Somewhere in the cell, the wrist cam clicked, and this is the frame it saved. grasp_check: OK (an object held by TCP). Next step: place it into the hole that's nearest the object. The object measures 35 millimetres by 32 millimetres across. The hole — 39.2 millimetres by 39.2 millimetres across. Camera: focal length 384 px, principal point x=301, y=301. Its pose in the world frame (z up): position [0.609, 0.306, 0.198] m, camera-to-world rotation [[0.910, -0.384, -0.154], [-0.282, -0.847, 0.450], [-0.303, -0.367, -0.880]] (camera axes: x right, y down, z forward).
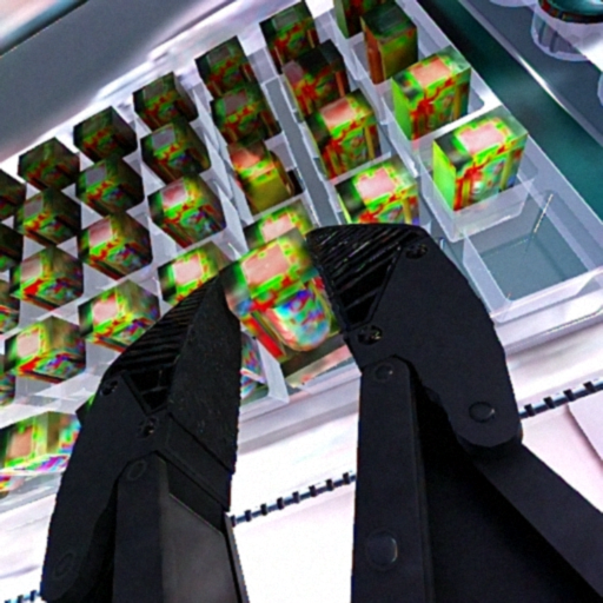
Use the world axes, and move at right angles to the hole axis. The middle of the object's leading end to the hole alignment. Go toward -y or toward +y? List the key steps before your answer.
Move to the right ≈ -1.9 mm, along [0.96, -0.30, 0.00]
Move toward the bottom of the picture ≈ -7.1 mm, along [-0.30, -0.96, 0.00]
y: -1.9 × -0.3 + -7.1 × -0.96 = 7.4 mm
So: +y
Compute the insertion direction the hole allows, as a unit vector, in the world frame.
[0.00, 0.00, -1.00]
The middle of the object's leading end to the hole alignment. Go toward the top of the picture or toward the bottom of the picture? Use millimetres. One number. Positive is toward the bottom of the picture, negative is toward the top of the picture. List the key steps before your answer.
Leading end at x=317, y=342, hole at x=316, y=330
Gap along the axis ≈ 5.6 mm
Pushed straight in, it lands at x=320, y=345
Its miss has a component of 15.2 px toward the bottom of the picture
Scale that way ≈ 2.14 px/mm
Offset = 15.2 / 2.14 = 7.1 mm
So: -7.1
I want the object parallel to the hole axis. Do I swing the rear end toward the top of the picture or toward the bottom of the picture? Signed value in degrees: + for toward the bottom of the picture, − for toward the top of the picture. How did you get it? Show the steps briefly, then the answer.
Leading end at x=317, y=342
50 mm back along its center line: x=267, y=269
If it were straight, that would be at x=275, y=299
The difference has a component of 33.3 px toward the top of the picture
At about 2.77 px/mm, that's 33.3 / 2.77 = 12.0 mm
Its rear end leans asin(12.0 / 50) = 14° that way, so its leading end points toward the bottom of the picture
So: 14
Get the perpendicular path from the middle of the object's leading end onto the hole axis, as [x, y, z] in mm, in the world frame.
[0.2, 7.3, 0.0]
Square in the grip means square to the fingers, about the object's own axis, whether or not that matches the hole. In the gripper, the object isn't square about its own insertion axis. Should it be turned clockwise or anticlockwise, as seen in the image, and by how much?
clockwise, 8°
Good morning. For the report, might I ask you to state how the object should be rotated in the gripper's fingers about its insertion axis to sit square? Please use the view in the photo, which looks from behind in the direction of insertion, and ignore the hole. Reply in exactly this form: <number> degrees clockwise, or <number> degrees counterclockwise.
8 degrees clockwise
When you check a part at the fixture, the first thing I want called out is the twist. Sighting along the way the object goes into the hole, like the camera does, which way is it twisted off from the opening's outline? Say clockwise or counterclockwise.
counterclockwise
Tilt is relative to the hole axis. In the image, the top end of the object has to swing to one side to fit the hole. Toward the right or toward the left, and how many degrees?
Toward the right, 4°
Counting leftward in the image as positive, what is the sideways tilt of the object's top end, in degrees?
4°
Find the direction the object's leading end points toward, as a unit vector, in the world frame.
[0.00, -0.25, -0.97]
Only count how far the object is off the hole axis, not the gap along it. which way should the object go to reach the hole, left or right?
left
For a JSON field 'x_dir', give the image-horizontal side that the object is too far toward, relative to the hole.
right
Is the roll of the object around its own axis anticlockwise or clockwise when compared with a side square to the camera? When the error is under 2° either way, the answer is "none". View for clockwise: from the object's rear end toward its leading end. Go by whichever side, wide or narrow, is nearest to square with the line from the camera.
clockwise
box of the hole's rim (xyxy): [265, 276, 374, 388]
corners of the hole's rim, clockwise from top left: x=265, y=309, x=342, y=276, x=374, y=355, x=287, y=388
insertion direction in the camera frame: [0.30, 0.37, 0.88]
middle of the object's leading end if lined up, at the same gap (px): x=312, y=327
